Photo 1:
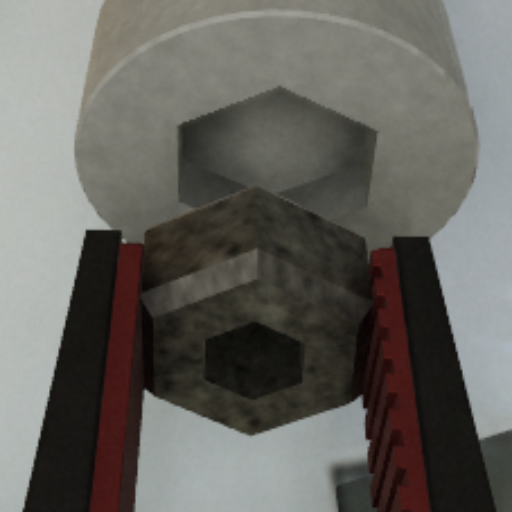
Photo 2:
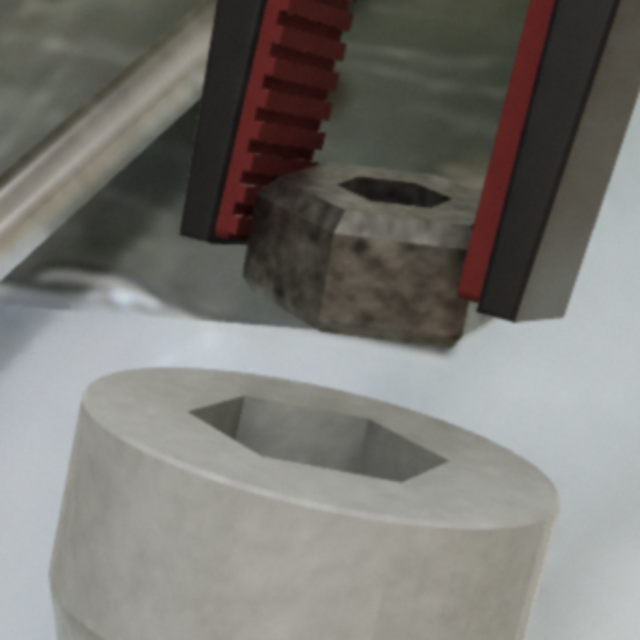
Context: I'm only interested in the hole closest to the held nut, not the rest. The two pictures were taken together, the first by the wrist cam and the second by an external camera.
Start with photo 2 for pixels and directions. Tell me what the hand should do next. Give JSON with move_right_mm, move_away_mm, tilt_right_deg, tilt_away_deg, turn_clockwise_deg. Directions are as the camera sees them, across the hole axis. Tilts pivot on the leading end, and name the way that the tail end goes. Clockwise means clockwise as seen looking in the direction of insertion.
{"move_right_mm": -3.3, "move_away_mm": 1.3, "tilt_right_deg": 2, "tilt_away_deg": 7, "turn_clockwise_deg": 0}
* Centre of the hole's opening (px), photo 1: (274, 167)
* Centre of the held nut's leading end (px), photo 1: (253, 269)
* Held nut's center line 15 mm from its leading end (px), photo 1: (253, 358)
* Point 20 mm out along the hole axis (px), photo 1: (278, 276)
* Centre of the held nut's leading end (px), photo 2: (373, 306)
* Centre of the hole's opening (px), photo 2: (318, 436)
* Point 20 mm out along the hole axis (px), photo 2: (350, 292)
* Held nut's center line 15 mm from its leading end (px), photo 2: (393, 195)
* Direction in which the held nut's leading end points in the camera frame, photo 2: [-0.11, 0.94, 0.32]
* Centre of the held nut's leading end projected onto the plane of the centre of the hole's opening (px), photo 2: (342, 444)
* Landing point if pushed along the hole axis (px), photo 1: (252, 166)
